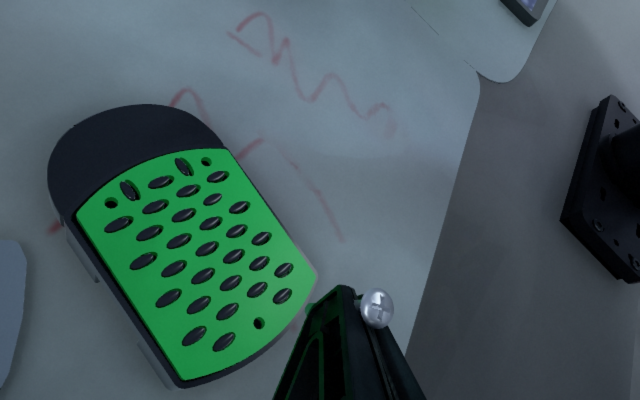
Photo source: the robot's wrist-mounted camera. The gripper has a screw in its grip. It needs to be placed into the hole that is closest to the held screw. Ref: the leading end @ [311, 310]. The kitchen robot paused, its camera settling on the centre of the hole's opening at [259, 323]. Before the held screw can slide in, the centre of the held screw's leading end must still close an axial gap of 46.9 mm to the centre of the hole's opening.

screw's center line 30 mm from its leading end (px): [378, 308]
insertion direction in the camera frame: [-0.46, 0.41, 0.79]
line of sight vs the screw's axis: 26.5°
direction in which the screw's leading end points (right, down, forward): [-0.46, 0.24, 0.85]
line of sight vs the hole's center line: 21.4°
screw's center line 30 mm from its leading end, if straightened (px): [376, 281]
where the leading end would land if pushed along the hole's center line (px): [252, 336]
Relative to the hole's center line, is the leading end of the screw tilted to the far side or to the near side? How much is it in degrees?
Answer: far side, 3.8°
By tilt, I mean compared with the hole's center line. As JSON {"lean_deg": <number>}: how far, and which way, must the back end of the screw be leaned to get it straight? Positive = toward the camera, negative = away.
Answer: {"lean_deg": -3.8}
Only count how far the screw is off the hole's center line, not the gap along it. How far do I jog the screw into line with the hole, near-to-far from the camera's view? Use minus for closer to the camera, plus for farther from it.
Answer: +4.0 mm
